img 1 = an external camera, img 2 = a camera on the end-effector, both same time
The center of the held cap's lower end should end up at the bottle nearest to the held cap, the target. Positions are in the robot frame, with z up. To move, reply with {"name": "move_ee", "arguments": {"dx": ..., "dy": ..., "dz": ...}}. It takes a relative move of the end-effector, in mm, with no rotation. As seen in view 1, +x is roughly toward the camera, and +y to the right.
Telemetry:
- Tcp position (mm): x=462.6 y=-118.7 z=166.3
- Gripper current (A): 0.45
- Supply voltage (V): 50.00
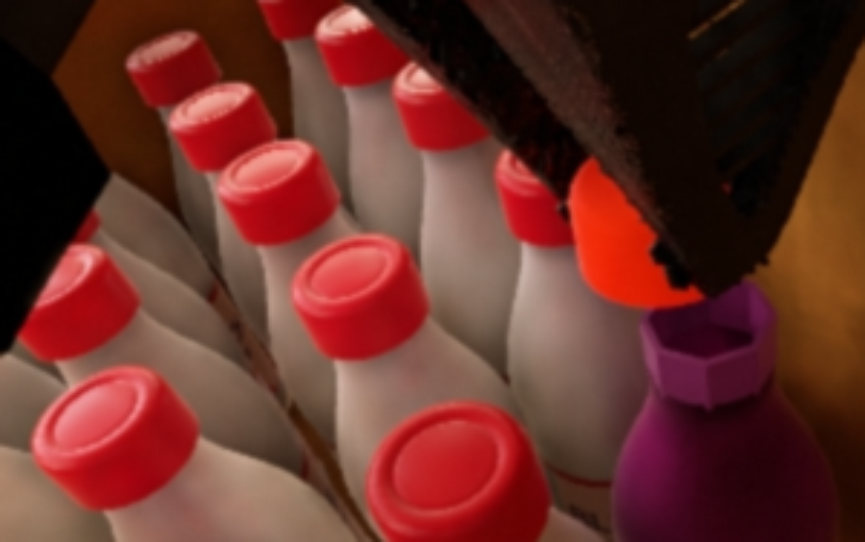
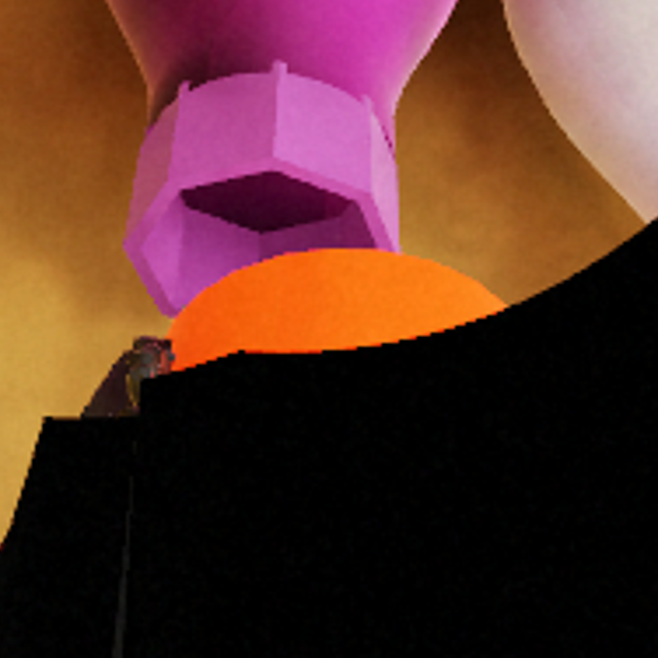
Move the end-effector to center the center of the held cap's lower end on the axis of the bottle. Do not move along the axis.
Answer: {"name": "move_ee", "arguments": {"dx": 4.3, "dy": 6.3, "dz": 0.0}}
